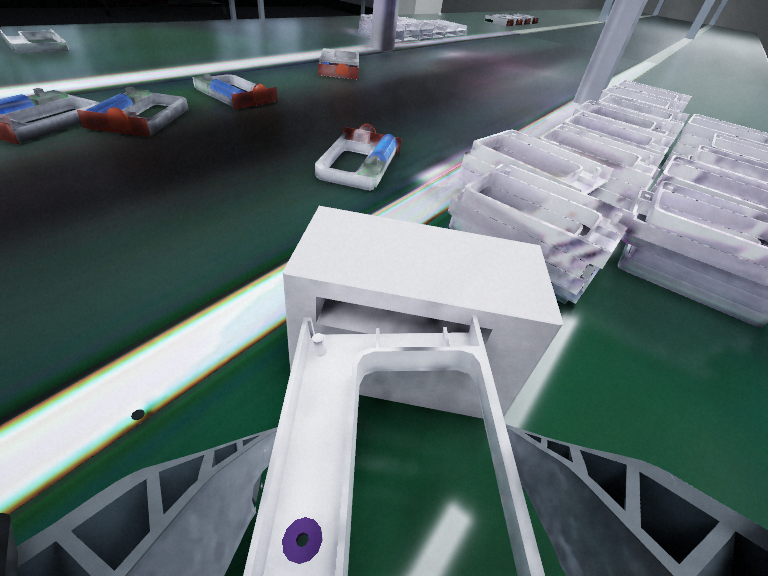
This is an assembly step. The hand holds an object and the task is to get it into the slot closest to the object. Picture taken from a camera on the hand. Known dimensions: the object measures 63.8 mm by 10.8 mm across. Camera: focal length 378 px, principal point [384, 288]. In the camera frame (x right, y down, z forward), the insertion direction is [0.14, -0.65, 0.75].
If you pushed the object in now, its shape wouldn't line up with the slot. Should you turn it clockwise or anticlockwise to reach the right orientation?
Turn it clockwise.
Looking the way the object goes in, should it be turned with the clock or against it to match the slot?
With it
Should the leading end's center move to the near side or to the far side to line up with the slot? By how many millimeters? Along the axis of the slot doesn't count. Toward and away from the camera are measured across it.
Far side, 4.4 mm
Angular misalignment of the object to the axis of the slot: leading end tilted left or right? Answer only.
Left
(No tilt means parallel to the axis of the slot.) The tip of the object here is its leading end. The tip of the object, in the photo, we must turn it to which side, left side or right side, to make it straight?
right
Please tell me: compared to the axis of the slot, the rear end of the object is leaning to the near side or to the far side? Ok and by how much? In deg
Near side, 1 degree
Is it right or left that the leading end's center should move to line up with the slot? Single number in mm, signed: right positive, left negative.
4.2
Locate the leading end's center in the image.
[389, 326]
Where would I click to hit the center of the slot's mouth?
[400, 326]
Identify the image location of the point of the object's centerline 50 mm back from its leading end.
[391, 457]
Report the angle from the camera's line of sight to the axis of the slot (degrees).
47 degrees
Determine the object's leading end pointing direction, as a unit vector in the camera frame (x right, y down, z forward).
[0.00, -0.65, 0.76]
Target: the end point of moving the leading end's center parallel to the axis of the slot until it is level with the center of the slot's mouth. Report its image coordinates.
[391, 317]
